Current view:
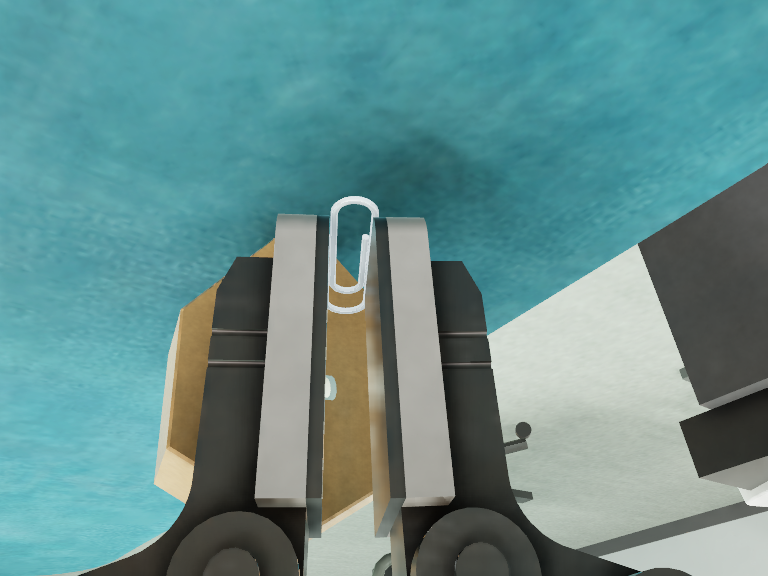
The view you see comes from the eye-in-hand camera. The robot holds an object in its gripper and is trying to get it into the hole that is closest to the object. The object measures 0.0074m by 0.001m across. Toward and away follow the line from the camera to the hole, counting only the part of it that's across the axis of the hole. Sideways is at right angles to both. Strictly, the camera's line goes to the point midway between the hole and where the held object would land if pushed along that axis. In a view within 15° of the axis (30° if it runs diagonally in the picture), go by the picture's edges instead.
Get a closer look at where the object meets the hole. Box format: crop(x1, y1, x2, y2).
crop(220, 210, 510, 500)
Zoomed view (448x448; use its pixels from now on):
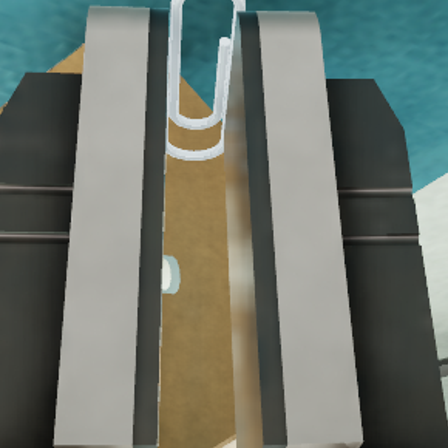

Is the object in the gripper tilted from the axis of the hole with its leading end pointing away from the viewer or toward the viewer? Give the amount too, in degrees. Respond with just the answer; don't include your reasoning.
9° away

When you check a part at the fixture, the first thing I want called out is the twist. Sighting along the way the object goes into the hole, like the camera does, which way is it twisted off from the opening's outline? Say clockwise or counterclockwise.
clockwise

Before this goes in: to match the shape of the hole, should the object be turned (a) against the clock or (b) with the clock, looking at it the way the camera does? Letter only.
a

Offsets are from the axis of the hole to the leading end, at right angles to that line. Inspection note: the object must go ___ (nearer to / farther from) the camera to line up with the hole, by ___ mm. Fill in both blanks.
Nearer to, 2 mm

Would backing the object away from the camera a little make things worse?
Yes

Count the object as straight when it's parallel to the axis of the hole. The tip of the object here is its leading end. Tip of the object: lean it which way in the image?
Left

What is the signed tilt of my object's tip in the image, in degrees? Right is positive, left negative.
15°
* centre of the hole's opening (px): (129, 270)
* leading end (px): (193, 158)
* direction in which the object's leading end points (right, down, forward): [-0.08, 0.56, 0.83]
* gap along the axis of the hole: 24 mm
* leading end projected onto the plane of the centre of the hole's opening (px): (129, 256)
